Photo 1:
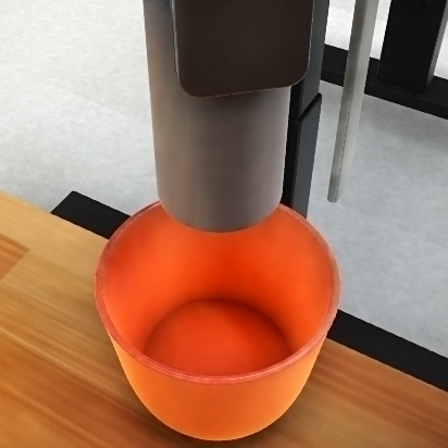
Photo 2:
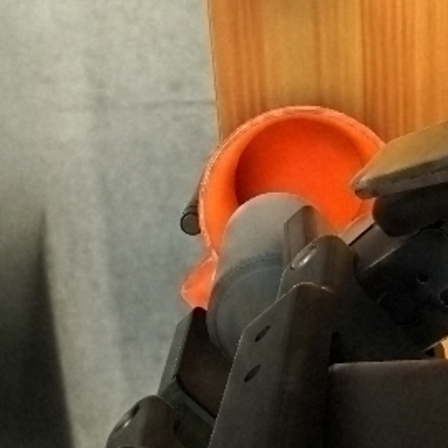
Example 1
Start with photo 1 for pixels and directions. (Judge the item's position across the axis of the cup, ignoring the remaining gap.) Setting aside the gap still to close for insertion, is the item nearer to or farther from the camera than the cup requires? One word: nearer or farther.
farther
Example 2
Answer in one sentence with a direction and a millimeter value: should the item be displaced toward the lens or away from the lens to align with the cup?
It should be displaced 8.1 mm toward the lens.
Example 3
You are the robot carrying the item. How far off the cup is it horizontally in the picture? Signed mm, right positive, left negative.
+0.7 mm
